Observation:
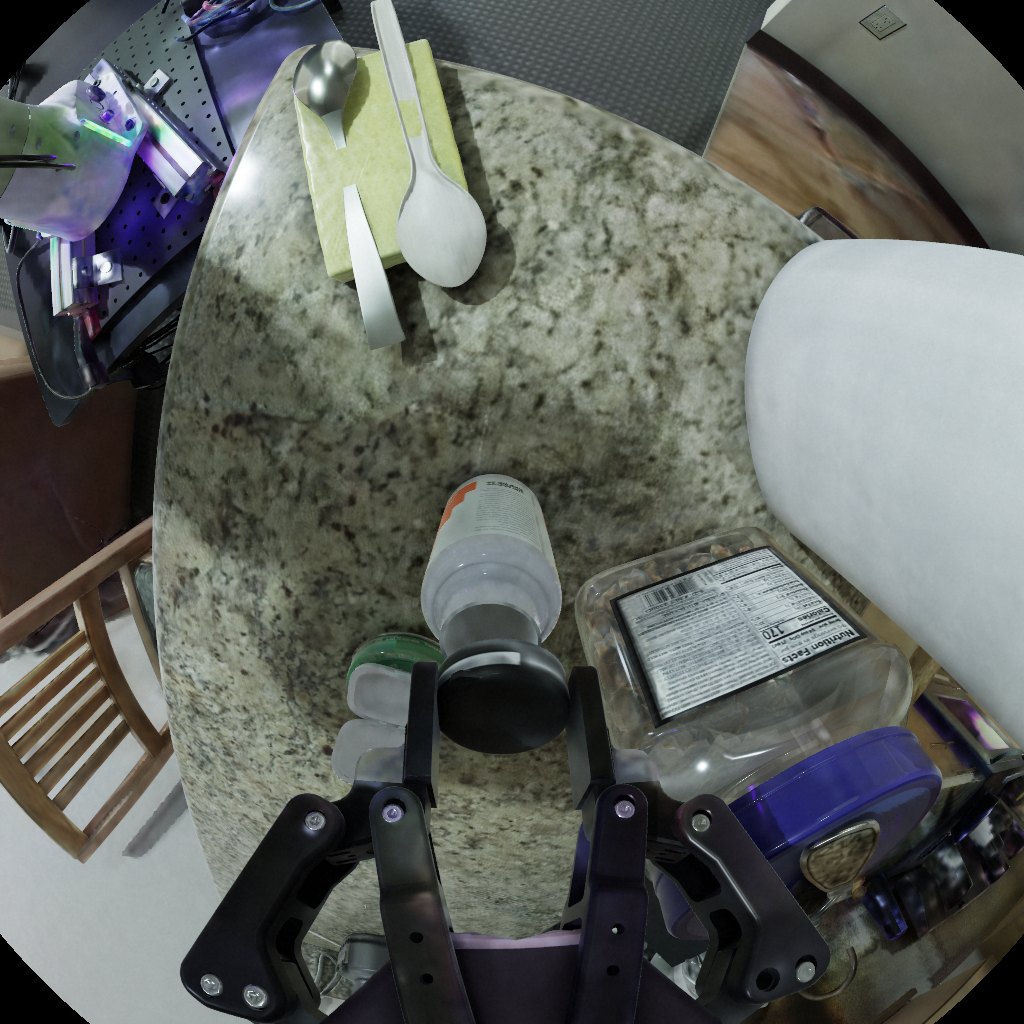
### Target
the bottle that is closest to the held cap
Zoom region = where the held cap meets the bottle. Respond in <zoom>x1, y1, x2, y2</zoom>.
<zoom>410, 560, 620, 770</zoom>
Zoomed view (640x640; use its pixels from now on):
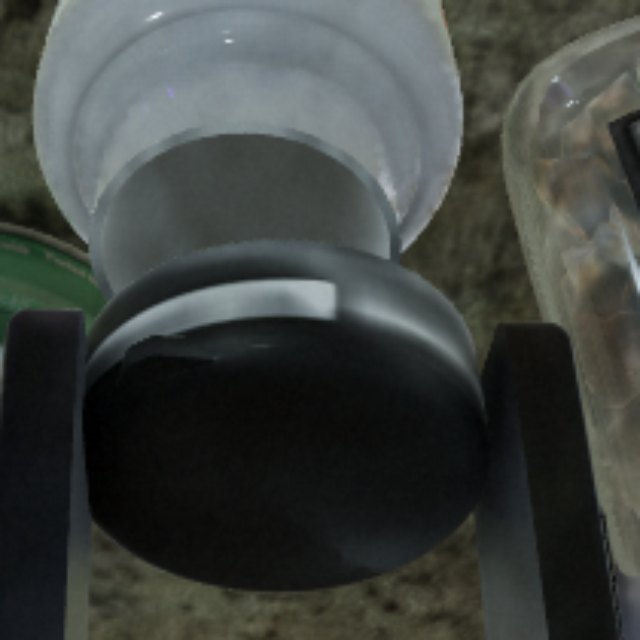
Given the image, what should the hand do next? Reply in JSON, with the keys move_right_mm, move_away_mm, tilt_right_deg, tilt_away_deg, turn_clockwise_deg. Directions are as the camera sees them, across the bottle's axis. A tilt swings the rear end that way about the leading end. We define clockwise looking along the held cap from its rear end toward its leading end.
{"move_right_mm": -3.5, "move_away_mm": -10.8, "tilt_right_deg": 0, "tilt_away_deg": -6, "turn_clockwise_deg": 0}
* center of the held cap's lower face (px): [278, 378]
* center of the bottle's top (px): [244, 254]
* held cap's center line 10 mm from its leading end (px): [279, 454]
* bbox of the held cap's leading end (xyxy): [80, 236, 476, 493]
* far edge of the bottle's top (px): [245, 370]
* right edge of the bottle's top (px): [402, 254]
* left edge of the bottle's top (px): [86, 251]
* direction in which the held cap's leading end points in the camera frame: [-0.03, -0.45, 0.89]
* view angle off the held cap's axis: 49°
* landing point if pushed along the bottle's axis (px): [277, 335]
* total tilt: 6°
